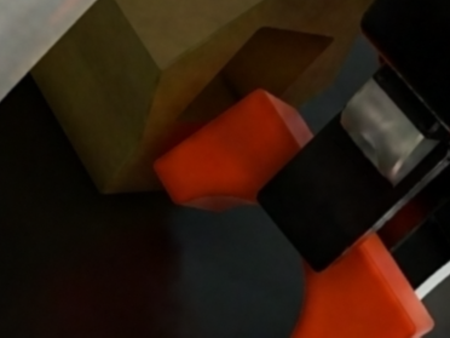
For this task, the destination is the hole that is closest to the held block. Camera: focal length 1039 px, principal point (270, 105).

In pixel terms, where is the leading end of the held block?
(225, 133)
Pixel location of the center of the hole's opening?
(257, 78)
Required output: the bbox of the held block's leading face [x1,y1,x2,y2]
[149, 84, 295, 176]
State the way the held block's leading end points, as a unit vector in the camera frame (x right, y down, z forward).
[-0.52, -0.81, 0.29]
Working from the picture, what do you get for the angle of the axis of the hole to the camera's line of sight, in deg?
65 degrees
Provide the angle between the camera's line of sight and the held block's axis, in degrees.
73 degrees
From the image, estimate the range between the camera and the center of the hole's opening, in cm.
23.5 cm
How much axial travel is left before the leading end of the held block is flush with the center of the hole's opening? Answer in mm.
4.1 mm
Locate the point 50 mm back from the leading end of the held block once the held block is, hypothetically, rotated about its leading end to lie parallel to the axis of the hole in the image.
(345, 315)
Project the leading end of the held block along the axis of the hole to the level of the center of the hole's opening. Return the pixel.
(216, 119)
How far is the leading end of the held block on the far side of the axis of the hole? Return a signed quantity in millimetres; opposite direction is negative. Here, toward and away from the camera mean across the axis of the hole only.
6.5
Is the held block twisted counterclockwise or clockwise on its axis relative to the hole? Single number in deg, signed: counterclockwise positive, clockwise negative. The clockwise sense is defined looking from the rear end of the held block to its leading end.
-19
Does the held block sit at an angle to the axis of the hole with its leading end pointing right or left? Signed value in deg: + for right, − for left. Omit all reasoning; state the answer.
2
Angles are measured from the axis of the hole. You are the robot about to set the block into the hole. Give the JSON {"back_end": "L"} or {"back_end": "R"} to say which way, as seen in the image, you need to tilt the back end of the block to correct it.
{"back_end": "R"}
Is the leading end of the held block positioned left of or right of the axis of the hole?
left
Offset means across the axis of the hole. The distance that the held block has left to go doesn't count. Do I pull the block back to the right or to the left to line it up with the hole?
right
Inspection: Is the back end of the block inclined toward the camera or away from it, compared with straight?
The back end is inclined 6° away from the camera.
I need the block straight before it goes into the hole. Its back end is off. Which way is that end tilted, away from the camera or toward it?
Away from the camera.
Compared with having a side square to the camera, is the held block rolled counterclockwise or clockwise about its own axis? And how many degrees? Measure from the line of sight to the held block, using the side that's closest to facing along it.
counterclockwise, 12 degrees
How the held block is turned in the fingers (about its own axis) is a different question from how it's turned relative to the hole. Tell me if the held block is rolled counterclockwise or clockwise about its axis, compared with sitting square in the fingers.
clockwise
